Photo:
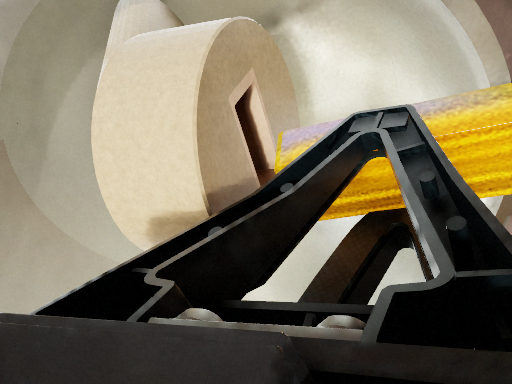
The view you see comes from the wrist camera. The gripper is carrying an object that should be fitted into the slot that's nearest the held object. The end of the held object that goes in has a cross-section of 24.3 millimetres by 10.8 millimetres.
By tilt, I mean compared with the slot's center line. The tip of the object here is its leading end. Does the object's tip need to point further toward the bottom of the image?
No
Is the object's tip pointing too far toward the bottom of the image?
Yes
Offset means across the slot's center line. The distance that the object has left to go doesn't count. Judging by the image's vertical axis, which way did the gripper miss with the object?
Down
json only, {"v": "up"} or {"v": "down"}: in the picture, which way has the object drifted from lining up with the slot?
{"v": "down"}
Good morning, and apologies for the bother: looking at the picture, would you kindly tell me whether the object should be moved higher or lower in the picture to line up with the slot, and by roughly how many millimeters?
Higher, by 10.0 mm
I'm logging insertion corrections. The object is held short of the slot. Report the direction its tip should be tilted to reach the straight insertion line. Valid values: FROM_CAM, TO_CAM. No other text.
FROM_CAM
